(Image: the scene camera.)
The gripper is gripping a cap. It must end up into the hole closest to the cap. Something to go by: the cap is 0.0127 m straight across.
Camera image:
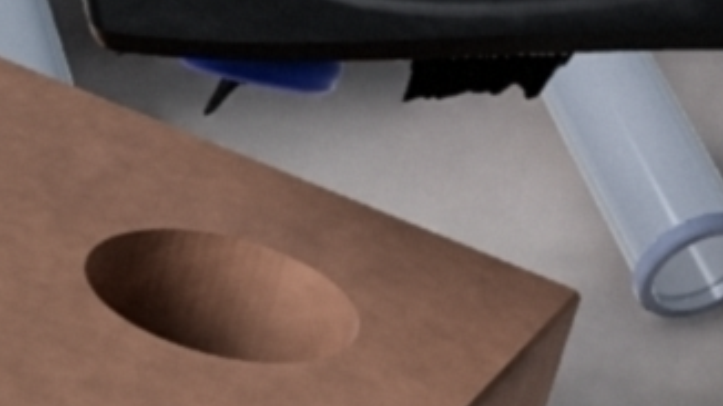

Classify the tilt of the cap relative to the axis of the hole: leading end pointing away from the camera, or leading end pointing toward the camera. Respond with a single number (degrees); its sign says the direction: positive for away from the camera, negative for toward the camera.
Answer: -14
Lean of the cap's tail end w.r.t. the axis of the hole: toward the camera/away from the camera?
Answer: away
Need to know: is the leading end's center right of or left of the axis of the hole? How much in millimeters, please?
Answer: left, 1.4 mm
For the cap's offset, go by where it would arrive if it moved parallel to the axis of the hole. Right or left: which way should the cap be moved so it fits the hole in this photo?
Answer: right
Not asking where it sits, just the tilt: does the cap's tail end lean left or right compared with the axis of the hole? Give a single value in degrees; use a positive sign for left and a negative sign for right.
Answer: 2
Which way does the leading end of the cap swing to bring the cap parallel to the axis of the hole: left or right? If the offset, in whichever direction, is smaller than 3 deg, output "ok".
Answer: ok
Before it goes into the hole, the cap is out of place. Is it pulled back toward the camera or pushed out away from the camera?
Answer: Pushed out
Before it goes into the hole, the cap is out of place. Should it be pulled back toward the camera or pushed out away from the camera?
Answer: Pulled back
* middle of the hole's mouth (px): [223, 292]
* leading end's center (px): [253, 78]
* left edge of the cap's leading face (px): [170, 60]
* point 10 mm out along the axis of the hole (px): [260, 147]
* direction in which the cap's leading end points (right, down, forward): [-0.21, 0.97, 0.12]
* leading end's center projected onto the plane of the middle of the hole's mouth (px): [212, 243]
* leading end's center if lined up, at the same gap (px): [267, 121]
